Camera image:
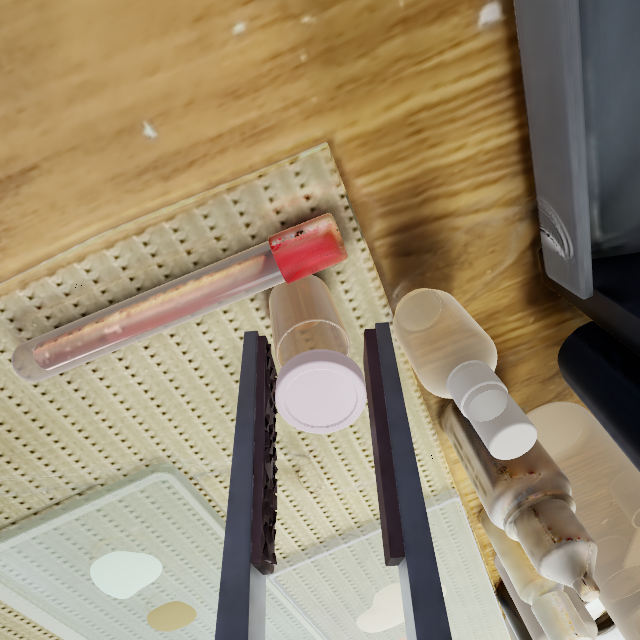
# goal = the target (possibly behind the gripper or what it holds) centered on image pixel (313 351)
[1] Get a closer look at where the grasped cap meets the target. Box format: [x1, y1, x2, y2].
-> [220, 280, 410, 470]
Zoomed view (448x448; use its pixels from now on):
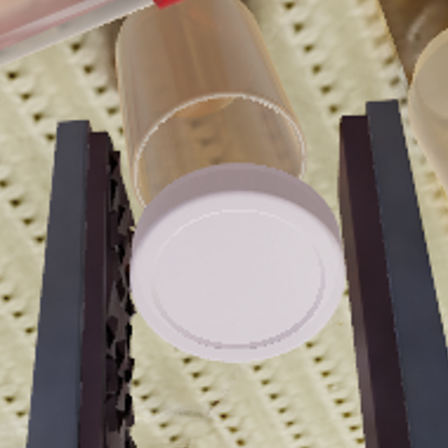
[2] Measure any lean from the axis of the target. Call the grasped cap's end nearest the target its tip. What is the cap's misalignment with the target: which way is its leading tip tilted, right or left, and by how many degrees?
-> Right, 9 degrees
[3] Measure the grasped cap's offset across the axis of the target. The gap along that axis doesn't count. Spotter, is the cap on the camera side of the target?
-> No
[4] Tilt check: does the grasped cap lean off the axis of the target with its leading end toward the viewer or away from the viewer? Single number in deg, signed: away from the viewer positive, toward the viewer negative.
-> 4
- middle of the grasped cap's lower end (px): [236, 250]
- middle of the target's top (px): [220, 168]
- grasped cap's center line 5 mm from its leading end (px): [237, 278]
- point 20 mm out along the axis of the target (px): [250, 276]
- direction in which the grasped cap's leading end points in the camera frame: [0.00, -0.48, 0.88]
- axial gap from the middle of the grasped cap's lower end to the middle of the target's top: 10 mm
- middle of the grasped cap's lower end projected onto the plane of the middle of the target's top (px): [222, 197]
